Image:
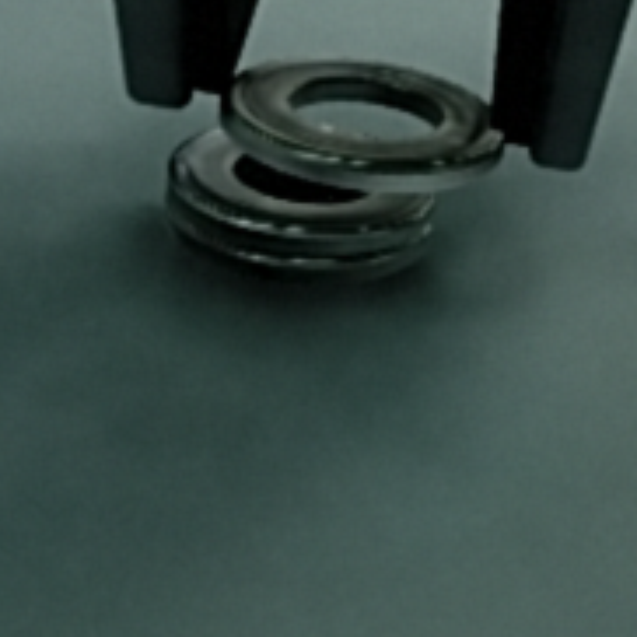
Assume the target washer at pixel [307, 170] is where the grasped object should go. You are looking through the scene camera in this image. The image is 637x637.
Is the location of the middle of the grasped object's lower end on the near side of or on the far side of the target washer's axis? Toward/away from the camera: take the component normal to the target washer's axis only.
Near side

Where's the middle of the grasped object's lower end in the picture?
(365, 132)

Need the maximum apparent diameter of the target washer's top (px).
272 px

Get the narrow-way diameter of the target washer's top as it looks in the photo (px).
109 px

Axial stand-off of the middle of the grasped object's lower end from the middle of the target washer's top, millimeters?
6 mm

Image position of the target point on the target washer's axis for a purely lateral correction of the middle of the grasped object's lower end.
(312, 99)

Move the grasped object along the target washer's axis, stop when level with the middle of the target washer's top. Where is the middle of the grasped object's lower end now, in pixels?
(358, 205)
